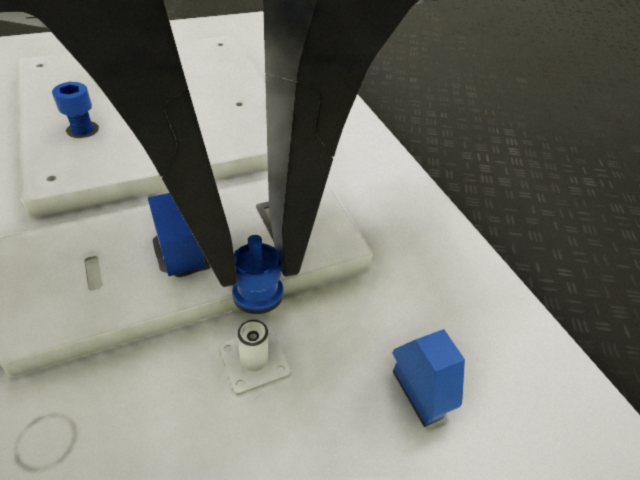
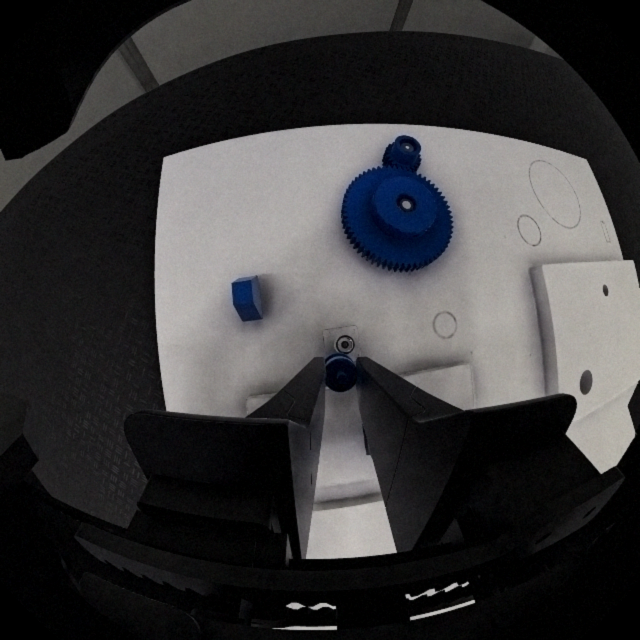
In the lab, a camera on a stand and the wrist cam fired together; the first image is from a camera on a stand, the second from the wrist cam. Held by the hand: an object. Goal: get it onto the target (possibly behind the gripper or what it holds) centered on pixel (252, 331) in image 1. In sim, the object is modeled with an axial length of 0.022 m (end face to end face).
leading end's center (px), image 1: (258, 295)
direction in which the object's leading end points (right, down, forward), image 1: [-0.04, 0.75, 0.66]
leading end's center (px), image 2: (337, 368)
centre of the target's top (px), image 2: (345, 344)
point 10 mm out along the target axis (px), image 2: (348, 344)
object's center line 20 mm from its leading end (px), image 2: (341, 378)
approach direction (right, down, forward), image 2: [-0.01, 0.10, 0.99]
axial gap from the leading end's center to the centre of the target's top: 1.6 mm
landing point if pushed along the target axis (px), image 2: (337, 368)
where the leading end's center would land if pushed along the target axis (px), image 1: (258, 298)
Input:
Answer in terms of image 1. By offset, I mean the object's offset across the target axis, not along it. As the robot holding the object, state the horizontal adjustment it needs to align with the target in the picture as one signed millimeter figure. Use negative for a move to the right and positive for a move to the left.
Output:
+2.0 mm
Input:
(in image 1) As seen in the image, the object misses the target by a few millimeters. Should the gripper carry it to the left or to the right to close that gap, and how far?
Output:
To the left, 2.0 mm
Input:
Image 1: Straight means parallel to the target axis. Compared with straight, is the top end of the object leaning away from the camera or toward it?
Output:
Away
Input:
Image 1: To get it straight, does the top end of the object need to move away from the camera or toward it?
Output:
Toward
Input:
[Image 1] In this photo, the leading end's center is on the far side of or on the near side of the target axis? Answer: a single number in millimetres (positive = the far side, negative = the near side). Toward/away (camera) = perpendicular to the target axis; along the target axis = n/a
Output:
+11.0
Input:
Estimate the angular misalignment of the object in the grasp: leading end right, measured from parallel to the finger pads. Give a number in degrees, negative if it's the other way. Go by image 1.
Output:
0
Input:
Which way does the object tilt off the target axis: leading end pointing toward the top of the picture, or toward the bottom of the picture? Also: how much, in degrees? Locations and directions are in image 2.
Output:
up, 6 deg
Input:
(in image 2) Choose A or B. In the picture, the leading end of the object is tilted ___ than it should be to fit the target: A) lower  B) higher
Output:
B
